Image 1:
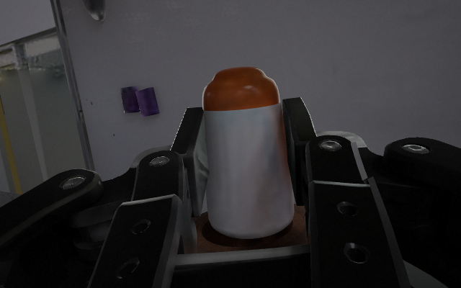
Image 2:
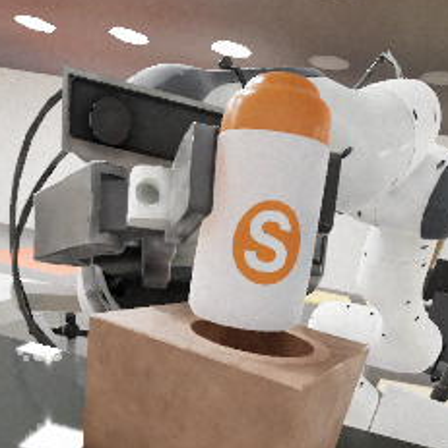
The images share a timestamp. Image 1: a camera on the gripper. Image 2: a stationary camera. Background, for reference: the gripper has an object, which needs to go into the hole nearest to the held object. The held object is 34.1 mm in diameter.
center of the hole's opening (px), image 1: [246, 224]
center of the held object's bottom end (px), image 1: [251, 221]
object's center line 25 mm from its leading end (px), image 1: [246, 161]
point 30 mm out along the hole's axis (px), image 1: [238, 154]
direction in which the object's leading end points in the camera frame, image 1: [0.10, 0.97, 0.21]
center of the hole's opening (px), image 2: [252, 336]
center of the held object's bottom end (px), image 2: [242, 320]
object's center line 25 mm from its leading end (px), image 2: [258, 232]
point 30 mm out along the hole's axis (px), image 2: [276, 229]
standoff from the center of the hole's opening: 3.3 mm
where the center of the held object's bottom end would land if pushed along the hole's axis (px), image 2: [240, 331]
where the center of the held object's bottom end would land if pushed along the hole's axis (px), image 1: [252, 228]
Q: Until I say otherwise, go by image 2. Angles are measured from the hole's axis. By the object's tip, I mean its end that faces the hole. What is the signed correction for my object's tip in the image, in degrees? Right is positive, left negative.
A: -2°
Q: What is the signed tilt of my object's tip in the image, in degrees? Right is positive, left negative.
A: 2°
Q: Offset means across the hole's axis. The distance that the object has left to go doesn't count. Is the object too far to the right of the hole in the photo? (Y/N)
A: N
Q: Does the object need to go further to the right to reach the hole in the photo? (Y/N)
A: Y
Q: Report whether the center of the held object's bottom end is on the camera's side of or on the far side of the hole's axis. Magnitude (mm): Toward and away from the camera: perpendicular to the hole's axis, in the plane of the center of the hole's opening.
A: 3.3 mm to the far side
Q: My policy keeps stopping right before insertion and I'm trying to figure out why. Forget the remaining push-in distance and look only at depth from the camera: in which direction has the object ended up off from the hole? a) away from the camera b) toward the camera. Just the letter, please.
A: a
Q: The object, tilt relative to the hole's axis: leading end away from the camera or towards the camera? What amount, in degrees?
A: 2 degrees towards
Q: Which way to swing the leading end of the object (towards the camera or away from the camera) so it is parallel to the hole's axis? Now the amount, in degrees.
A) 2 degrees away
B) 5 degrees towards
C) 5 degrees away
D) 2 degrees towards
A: A
